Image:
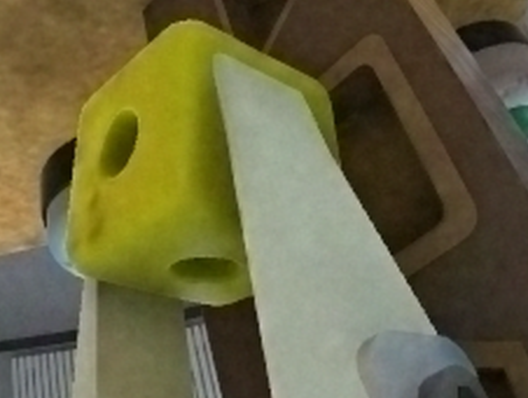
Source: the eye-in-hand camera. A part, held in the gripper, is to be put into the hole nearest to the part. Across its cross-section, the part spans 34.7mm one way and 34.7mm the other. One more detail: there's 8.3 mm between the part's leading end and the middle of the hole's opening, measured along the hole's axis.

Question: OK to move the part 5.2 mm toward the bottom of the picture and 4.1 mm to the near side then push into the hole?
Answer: Not yet. That move goes the wrong way. Swing the part's tail end 5 degrees to the near side, pivoting on its leading end. Twist it 12 degrees counterclockwise, as seen from its tail end. Shift the part 5.2 mm toward the top of the picture and 4.1 mm to the near side. Then guide it straight in.
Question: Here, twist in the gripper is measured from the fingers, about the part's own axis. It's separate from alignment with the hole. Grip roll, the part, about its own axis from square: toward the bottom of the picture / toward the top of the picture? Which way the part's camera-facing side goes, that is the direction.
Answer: Down
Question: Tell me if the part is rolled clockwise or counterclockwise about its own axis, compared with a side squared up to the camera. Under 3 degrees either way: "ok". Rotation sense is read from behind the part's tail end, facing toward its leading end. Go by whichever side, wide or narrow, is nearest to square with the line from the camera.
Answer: Counterclockwise
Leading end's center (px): (277, 201)
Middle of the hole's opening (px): (329, 189)
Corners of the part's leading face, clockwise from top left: (218, 158), (332, 84), (359, 256), (222, 309)
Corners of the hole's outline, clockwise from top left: (240, 166), (367, 57), (449, 216), (286, 322)
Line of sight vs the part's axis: 50 degrees
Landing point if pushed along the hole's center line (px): (306, 209)
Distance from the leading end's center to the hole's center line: 6.6 mm
